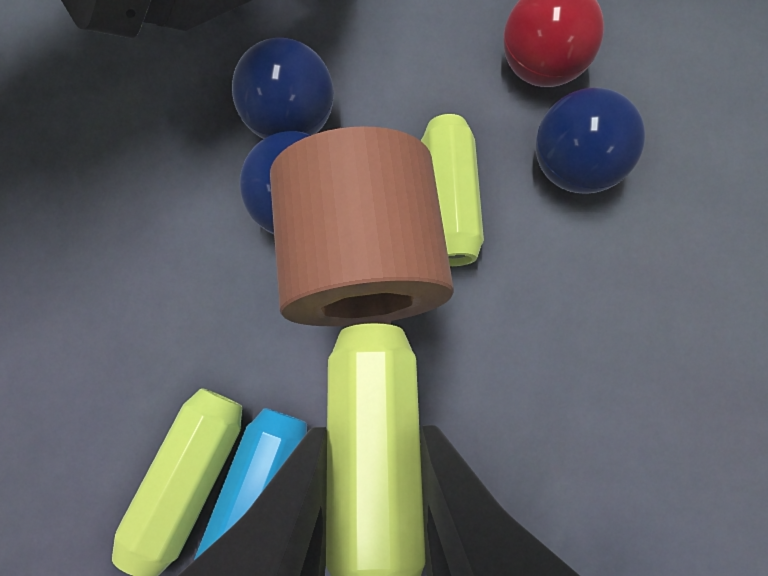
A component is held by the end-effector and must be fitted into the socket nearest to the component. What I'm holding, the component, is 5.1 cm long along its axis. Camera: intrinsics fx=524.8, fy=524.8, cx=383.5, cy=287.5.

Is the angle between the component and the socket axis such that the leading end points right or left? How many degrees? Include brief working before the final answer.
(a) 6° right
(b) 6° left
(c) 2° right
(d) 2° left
Leading end at [371, 331]
30 mm back along its center line: [374, 478]
If it were straight, that would be at [389, 476]
The difference has a component of 14.6 px left
At about 5.02 px/mm, that's 14.6 / 5.02 = 2.9 mm
Its rear end leans asin(2.9 / 30) = 6° that way, so its leading end points right
Final answer: a
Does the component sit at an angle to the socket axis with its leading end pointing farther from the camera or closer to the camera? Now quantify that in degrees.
farther, 4°
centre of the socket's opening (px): [368, 306]
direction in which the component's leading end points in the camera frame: [-0.03, -0.94, 0.33]
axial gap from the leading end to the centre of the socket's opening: 5.1 mm
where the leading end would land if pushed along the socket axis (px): [369, 308]
